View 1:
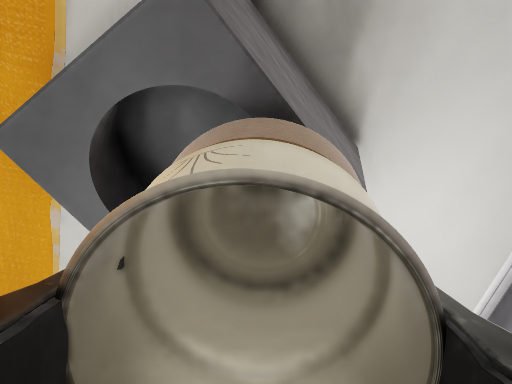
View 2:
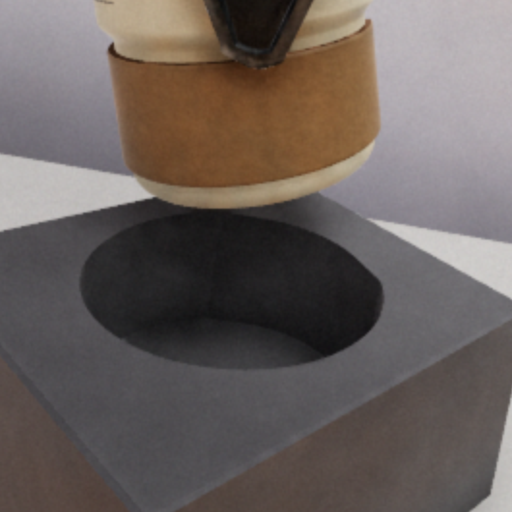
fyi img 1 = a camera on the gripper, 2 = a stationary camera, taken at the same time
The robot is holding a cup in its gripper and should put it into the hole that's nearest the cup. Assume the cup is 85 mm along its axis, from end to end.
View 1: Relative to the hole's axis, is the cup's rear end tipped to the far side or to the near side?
Near side

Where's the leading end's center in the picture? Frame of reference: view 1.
x=262, y=212

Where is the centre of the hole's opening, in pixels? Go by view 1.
x=183, y=176

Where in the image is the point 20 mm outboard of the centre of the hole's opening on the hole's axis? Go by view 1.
x=172, y=205

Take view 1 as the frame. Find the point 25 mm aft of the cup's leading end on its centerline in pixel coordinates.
x=258, y=241

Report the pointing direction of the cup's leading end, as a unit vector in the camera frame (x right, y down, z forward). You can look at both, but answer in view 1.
[0.05, -0.32, 0.95]

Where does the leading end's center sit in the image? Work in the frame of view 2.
x=257, y=163

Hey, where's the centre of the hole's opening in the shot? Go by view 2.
x=237, y=276

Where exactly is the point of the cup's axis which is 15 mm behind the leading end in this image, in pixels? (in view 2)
x=252, y=112

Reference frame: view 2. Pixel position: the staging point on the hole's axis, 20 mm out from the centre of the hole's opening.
x=248, y=200

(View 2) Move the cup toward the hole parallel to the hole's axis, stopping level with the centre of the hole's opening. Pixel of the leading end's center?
x=249, y=221

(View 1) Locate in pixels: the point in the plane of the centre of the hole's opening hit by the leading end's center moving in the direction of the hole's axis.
x=264, y=186
